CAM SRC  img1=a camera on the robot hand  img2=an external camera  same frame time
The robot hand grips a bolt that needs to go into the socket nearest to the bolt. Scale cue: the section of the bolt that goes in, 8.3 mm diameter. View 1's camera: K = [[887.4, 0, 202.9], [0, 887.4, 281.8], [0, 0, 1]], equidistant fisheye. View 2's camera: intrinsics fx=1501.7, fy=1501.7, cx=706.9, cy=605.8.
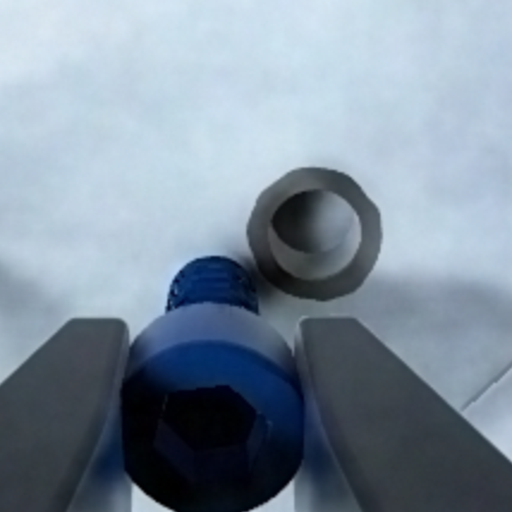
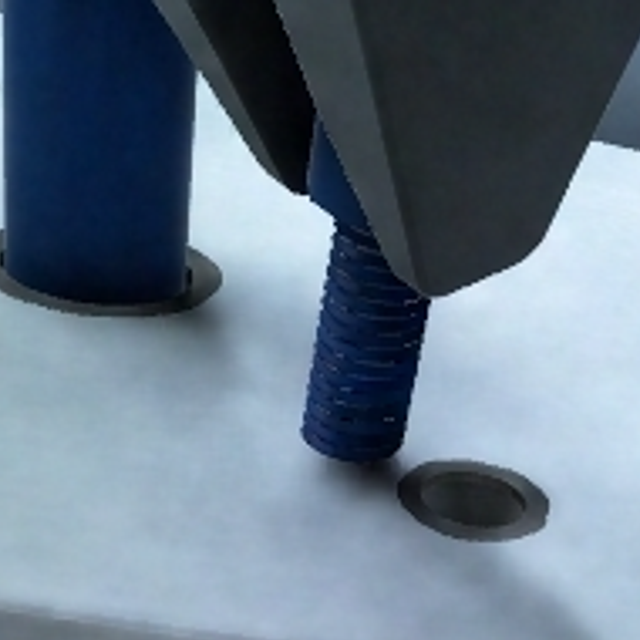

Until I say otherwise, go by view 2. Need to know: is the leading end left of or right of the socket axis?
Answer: Left

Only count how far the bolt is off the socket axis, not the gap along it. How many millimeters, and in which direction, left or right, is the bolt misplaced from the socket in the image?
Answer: 10 mm, left

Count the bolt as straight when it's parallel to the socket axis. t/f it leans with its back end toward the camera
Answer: true

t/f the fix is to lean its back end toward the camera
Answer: false
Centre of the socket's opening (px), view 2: [474, 498]
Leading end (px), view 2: [352, 436]
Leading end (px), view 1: [213, 296]
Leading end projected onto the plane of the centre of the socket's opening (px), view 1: [214, 289]

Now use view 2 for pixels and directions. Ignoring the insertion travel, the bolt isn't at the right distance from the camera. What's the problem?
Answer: It's too far from the camera.
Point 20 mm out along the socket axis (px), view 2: [514, 273]
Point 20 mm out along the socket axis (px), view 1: [323, 303]
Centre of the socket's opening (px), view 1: [315, 235]
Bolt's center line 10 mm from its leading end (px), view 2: [371, 329]
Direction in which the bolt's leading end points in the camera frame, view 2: [-0.29, 0.77, 0.57]
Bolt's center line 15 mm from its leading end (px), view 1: [212, 356]
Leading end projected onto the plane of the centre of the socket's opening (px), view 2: [349, 459]

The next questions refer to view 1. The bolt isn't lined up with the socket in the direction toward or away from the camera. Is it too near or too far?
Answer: Too far
